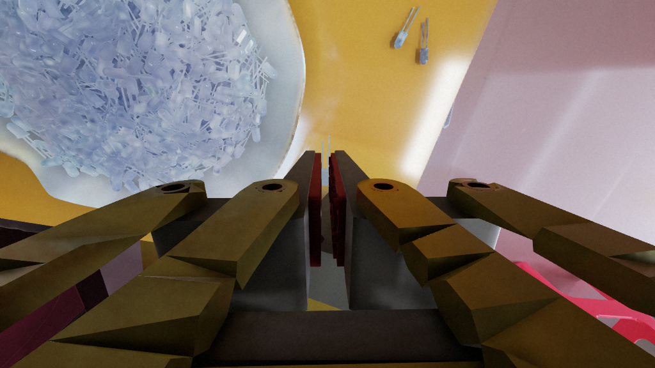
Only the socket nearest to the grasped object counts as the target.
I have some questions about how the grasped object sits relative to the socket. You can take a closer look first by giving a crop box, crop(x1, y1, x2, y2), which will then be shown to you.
crop(280, 90, 440, 250)
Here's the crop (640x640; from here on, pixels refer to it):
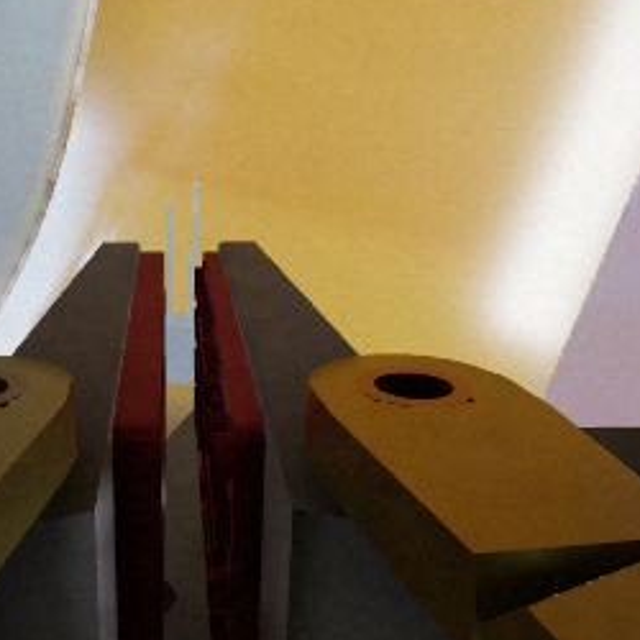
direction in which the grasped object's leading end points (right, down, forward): [-0.03, 0.92, 0.40]
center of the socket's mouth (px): [143, 596]
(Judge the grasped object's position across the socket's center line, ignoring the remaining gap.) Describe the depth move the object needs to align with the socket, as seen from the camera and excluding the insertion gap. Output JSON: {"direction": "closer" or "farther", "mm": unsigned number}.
{"direction": "closer", "mm": 4.6}
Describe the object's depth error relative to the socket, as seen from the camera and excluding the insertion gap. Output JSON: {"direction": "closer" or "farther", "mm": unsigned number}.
{"direction": "farther", "mm": 4.6}
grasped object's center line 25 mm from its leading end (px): [183, 184]
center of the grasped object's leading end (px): [177, 382]
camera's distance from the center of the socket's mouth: 12.2 cm
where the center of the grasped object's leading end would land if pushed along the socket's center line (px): [173, 576]
